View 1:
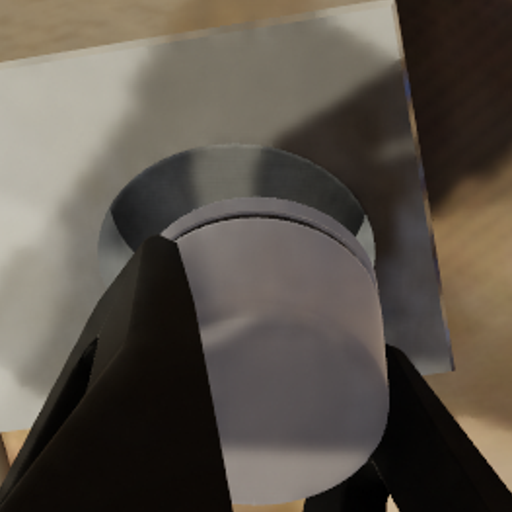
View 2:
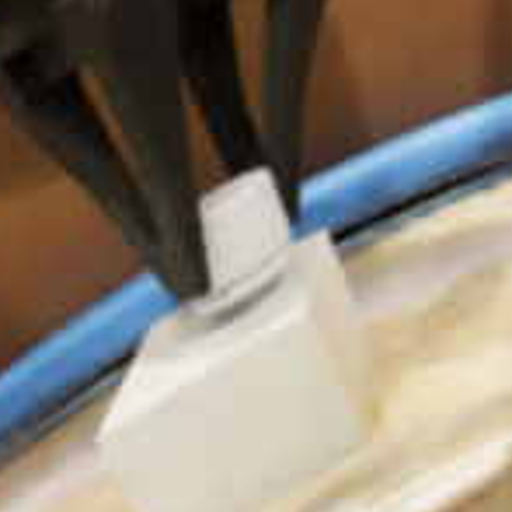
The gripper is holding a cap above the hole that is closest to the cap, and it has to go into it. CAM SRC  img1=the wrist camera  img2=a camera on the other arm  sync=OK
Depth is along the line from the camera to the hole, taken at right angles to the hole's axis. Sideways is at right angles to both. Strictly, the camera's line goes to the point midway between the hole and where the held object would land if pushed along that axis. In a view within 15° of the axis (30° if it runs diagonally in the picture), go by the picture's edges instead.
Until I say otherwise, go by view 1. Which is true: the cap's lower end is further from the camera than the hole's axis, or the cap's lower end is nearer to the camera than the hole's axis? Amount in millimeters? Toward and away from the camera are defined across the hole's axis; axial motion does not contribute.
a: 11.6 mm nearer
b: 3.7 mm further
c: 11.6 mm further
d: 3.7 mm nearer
b

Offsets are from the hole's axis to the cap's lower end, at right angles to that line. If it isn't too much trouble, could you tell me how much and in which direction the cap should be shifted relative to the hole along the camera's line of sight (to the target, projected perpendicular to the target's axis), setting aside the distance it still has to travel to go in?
3.7 mm toward the camera

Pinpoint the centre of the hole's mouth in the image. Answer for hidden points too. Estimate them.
x=236, y=257

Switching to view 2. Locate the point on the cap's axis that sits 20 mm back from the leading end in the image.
x=216, y=204

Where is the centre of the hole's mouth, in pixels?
x=234, y=300

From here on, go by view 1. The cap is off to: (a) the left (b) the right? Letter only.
b

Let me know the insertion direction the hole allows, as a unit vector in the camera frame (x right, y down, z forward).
[0.01, -0.51, 0.86]

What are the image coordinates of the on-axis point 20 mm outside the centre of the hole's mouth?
x=233, y=370

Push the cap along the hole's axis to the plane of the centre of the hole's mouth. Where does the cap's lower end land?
x=257, y=279

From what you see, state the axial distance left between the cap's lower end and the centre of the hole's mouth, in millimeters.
2.4 mm

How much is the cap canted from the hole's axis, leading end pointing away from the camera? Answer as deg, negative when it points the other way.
1

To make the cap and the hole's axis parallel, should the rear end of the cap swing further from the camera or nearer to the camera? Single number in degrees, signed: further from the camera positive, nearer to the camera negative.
1

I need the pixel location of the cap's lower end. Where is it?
x=257, y=292

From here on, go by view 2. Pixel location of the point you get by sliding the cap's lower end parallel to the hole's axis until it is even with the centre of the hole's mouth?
x=249, y=290

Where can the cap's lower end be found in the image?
x=245, y=280

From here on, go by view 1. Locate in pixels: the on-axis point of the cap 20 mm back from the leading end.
x=254, y=407

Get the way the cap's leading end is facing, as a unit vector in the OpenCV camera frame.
[0.02, -0.51, 0.86]
